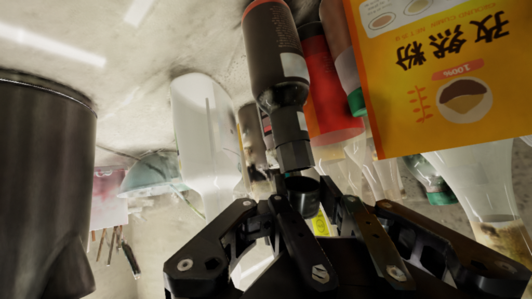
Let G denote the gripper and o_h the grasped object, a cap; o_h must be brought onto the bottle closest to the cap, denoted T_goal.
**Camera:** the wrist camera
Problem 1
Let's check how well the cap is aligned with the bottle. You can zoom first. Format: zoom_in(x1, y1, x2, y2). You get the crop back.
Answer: zoom_in(270, 130, 370, 230)
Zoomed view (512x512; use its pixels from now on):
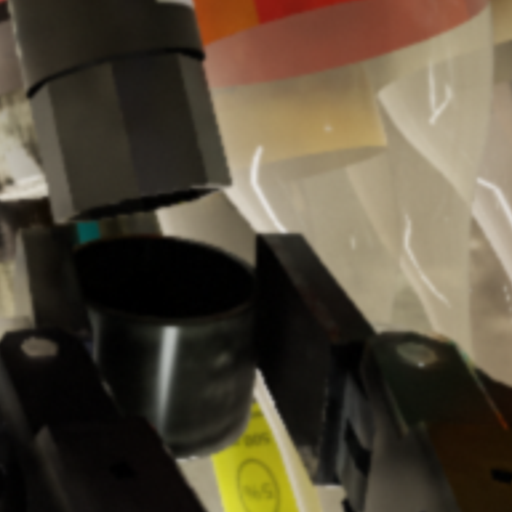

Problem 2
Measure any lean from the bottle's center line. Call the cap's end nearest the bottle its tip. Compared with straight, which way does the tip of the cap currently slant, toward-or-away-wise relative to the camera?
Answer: Toward the camera

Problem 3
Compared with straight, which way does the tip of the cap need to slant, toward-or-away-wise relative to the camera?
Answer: Away from the camera

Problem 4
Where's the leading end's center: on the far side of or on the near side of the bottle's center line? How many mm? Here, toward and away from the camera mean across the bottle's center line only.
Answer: Can't tell exactly from this view: somewhere between 4 mm to the near side and 15 mm to the far side. I'd look again from closer, or from another side.

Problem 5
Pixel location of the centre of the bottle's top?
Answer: [142, 205]

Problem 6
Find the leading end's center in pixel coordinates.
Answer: [157, 273]

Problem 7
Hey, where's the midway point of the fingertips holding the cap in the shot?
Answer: [155, 288]

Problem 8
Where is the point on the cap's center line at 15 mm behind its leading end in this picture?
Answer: [152, 357]

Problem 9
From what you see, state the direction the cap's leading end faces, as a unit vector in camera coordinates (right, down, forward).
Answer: [0.01, -0.96, -0.28]

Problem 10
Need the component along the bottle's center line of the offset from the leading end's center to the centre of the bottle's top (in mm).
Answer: 11 mm

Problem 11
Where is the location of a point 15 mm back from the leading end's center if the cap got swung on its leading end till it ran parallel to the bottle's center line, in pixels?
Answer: [179, 368]

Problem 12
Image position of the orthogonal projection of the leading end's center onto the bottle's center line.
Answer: [157, 272]

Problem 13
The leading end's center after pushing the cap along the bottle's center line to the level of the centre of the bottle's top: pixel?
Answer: [142, 206]
